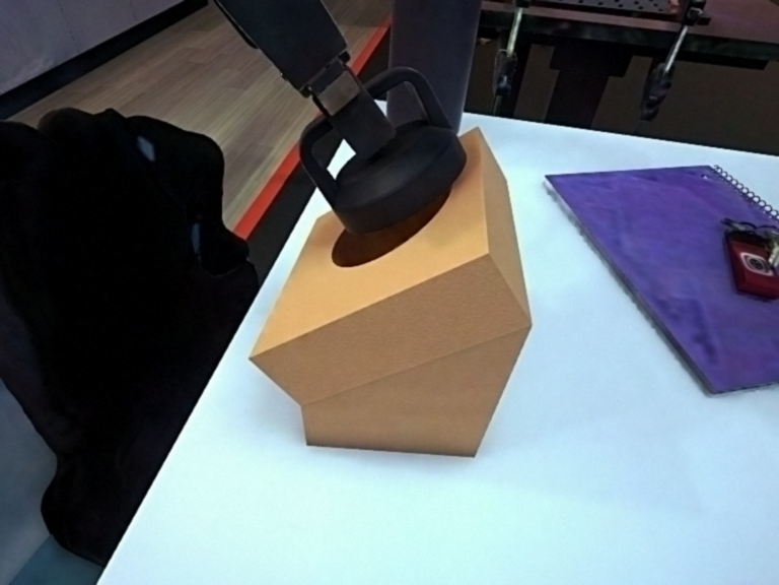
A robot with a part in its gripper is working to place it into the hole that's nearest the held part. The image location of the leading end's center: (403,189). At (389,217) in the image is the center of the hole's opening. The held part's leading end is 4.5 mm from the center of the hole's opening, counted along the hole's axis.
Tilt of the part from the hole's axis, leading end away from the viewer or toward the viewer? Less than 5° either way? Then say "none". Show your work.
If it were straight, the part would be seen about 71° from end-on
It's seen about 70° from end-on
Its back end leans 71 - 70 = 1° toward the viewer, so its leading end points away from the viewer
Answer: none
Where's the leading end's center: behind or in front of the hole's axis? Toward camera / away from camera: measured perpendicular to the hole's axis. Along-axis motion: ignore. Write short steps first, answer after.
Leading end at (403,189), hole at (389,217)
Gap along the axis ≈ 4.5 mm
Pushed straight in, it lands at (407,196)
Its miss has a component of 6.7 px away from the viewer
Scale that way ≈ 0.65 px/mm
Offset = 6.7 / 0.65 = 10.3 mm
Answer: behind
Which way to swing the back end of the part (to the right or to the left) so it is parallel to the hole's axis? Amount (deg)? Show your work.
Leading end at (403,189)
20 mm back along its center line: (384,158)
If it were straight, that would be at (382,158)
The difference has a component of 1.6 px to the right
At about 1.94 px/mm, that's 1.6 / 1.94 = 0.8 mm
Its back end leans asin(0.8 / 20) = 2° that way, so its leading end points to the left
Answer: 2° left
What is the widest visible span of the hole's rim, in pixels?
146
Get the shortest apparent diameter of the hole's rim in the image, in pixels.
52
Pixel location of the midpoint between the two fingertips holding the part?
(376,140)
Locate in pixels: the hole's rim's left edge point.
(331,258)
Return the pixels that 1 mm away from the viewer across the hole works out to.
0.7
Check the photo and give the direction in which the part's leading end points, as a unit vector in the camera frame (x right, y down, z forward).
[0.51, 0.70, 0.49]
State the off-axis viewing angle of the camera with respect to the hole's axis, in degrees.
69
